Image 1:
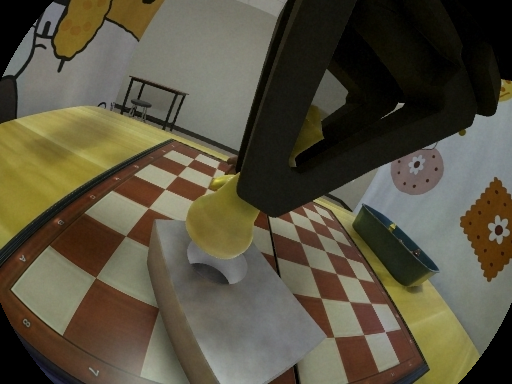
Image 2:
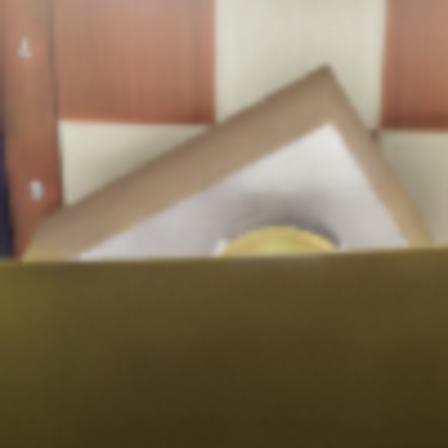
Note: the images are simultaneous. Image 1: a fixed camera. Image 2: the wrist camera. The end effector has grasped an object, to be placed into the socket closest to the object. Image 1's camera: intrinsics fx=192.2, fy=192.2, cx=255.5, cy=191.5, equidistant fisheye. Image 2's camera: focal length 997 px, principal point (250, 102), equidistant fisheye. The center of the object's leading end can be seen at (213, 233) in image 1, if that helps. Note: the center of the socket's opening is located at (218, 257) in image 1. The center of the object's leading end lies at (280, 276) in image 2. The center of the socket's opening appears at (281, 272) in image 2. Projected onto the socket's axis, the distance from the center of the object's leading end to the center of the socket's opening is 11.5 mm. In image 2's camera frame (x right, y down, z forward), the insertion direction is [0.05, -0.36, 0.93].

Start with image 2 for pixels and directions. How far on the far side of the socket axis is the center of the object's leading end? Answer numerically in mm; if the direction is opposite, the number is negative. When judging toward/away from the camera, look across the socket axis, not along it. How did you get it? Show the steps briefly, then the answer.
Image 2: leading end at (280, 276), socket at (281, 272)
Image 1: leading end at (213, 233), socket at (218, 257)
Let g be the gap along the axis, d the offset away from image 2's camera, and s the offset to the right in image 2
s ≈ -0.2 mm
In image 2 it looks 0.9 mm out along the axis: 0.52 g + 0.86 d = 0.9
In image 1 it looks 7.5 mm out along the axis: 0.73 g + 0.14 d + 0.67 s = 7.5
Solving: g = 11.6 mm, d = -6.0 mm
=> -6.0
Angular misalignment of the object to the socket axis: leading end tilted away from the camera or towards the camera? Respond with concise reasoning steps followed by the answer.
Leading end at (280, 276)
10 mm back along its center line: (278, 315)
If it were straight, that would be at (278, 306)
The difference has a component of 9.6 px away from the camera
At about 4.75 px/mm, that's 9.6 / 4.75 = 2.0 mm
Its rear end leans asin(2.0 / 10) = 12° that way, so its leading end points towards the camera
=> towards
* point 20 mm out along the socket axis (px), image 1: (236, 222)
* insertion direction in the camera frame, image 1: [-0.44, 0.83, 0.35]
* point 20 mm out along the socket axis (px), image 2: (278, 329)
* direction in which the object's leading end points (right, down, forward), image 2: [0.04, -0.54, 0.84]
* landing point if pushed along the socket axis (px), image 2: (281, 245)
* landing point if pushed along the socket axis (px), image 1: (204, 253)
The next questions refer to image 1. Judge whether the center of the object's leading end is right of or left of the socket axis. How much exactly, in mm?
left, 5.9 mm
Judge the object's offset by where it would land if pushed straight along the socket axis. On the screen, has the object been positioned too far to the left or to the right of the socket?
It has been positioned too far to the left.
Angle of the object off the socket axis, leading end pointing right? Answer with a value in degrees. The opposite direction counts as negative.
-11
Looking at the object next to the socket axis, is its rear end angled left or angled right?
right
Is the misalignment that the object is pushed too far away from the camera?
No
